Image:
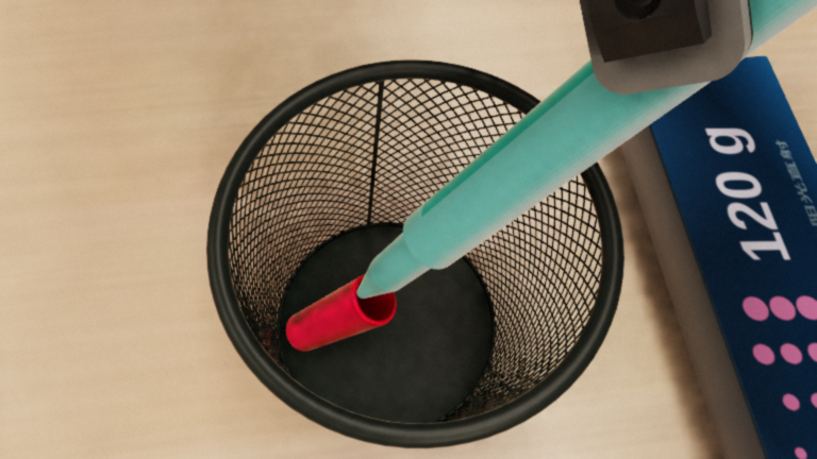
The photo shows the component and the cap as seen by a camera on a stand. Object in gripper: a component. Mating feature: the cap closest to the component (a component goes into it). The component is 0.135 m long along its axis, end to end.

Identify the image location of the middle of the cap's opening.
(375, 298)
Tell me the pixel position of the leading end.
(360, 294)
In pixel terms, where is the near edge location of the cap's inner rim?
(359, 306)
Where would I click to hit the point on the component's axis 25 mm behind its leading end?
(407, 258)
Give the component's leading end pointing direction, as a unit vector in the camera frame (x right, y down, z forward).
[-0.54, 0.45, 0.71]
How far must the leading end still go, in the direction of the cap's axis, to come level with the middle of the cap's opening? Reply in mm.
4 mm
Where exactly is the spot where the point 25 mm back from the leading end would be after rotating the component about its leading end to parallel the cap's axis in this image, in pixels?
(415, 268)
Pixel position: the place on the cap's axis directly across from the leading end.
(382, 295)
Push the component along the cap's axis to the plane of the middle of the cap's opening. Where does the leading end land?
(354, 297)
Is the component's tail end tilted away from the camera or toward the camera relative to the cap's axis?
Toward
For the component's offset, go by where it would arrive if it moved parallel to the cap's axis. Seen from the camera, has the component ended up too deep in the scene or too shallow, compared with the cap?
Too shallow
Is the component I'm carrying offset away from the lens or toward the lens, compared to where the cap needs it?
It's offset toward the lens.
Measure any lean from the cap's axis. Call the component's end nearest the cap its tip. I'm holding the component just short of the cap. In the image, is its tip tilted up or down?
Down
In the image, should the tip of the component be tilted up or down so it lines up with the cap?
up
